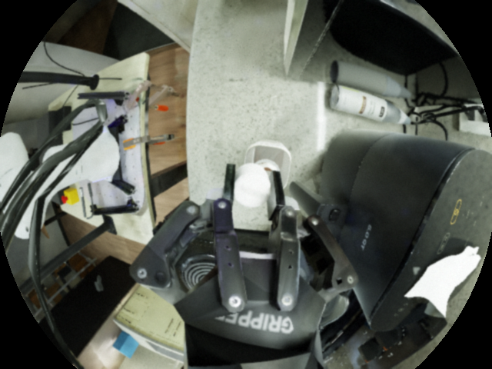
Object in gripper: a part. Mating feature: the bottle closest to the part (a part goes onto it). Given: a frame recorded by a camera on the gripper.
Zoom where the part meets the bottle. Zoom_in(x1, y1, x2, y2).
zoom_in(210, 130, 310, 230)
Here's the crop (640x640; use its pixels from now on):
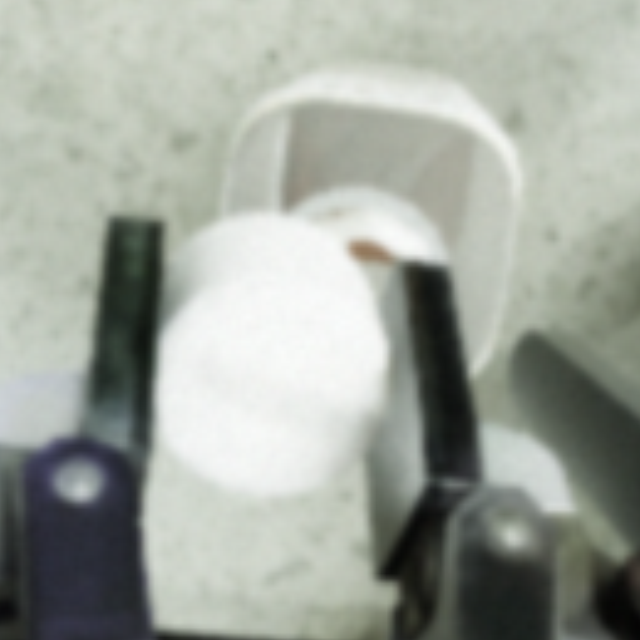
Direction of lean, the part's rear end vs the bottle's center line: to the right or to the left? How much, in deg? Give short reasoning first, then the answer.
Leading end at (262, 319)
20 mm back along its center line: (271, 383)
If it were straight, that would be at (244, 362)
The difference has a component of 31.5 px to the right
At about 8.13 px/mm, that's 31.5 / 8.13 = 3.9 mm
Its rear end leans asin(3.9 / 20) = 11° that way, so its leading end points to the left
So: 11° right
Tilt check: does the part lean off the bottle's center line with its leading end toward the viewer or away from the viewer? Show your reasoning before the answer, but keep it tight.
If it were straight, the part would be seen about 17° from end-on
It's seen about 23° from end-on
Its rear end leans 23 - 17 = 6° away from the viewer, so its leading end points toward the viewer
So: Toward
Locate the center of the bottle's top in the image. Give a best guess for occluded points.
(357, 315)
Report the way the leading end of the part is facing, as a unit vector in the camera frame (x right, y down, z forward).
[-0.03, -0.42, 0.91]
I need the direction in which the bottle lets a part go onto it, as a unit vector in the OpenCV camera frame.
[0.14, -0.29, 0.95]
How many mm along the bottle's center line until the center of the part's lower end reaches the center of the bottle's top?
Can't tell exactly at this size: probably 0 to 18 mm. A closer look would help.
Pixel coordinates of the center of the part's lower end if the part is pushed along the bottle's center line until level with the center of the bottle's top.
(270, 299)
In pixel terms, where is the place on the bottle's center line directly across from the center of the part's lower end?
(354, 336)
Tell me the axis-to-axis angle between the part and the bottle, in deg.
12
